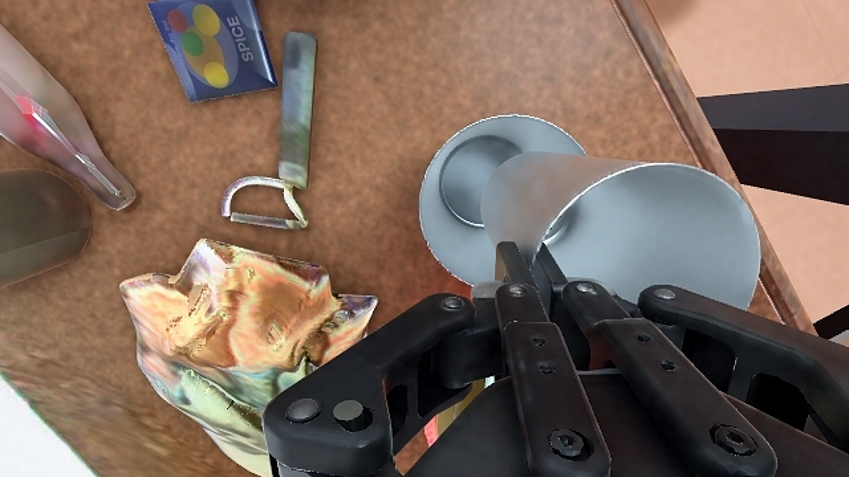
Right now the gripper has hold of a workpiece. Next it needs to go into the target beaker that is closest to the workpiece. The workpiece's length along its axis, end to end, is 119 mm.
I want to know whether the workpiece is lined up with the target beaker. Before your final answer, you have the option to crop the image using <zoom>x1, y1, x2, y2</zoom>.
<zoom>260, 0, 680, 420</zoom>
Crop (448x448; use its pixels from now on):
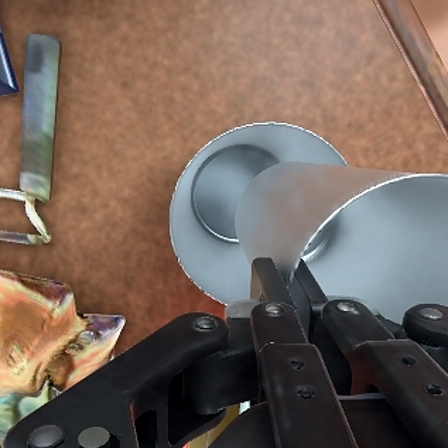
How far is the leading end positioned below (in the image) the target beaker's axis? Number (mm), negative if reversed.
-7.3
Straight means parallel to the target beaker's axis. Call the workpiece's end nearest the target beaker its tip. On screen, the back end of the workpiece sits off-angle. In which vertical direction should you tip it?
Up
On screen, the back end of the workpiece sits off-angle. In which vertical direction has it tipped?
Down
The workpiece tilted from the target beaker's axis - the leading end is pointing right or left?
Left
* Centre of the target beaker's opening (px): [265, 221]
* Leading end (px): [287, 216]
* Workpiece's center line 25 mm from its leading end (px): [303, 227]
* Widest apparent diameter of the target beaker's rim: 192 px
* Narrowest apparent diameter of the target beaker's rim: 183 px
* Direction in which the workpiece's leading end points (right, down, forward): [-0.11, -0.30, 0.95]
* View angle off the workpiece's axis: 23°
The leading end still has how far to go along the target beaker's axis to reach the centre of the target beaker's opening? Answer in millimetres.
Can't tell exactly from nearly end-on: roughly 4 to 35 mm. A side view would help.
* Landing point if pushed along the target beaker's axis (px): [278, 208]
